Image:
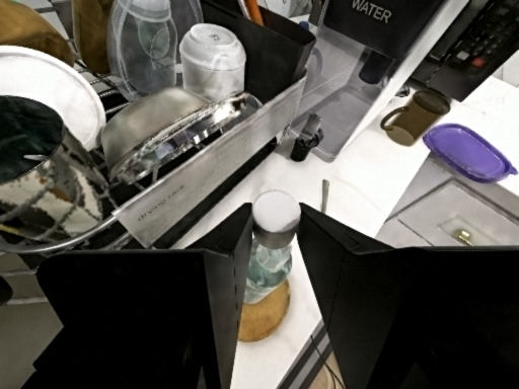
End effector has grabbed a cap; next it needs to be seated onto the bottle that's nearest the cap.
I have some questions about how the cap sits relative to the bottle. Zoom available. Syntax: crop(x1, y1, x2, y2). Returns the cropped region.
crop(200, 180, 310, 290)
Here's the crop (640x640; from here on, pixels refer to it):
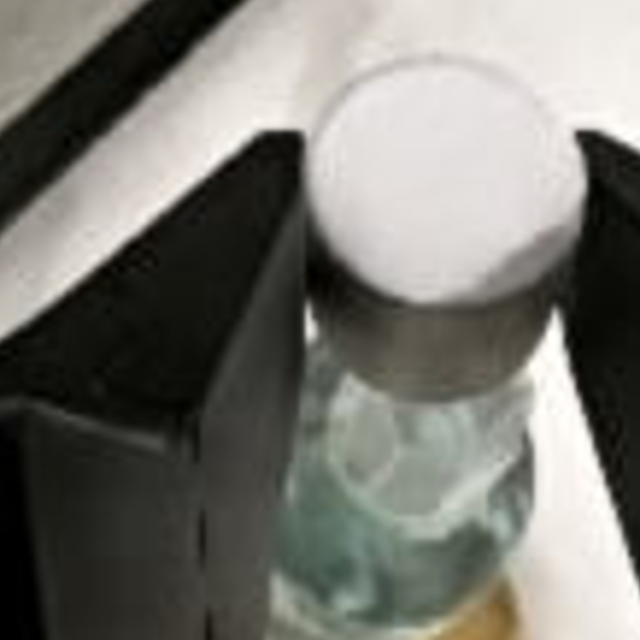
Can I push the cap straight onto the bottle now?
Not yet. Tilt the cap's rear end 9.4° right, pivoting on its bottom. Move the cap 6.1 mm right and 4.2 mm down in the image. Then push it straight on.
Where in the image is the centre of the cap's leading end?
[429, 281]
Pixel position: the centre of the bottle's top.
[453, 389]
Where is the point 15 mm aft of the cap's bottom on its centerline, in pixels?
[439, 207]
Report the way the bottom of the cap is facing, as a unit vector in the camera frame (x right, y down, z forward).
[0.00, 0.54, 0.84]
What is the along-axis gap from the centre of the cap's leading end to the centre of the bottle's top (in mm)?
16.7
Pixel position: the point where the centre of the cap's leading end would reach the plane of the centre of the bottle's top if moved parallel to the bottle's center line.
[394, 346]
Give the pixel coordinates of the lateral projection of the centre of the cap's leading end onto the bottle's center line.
[496, 329]
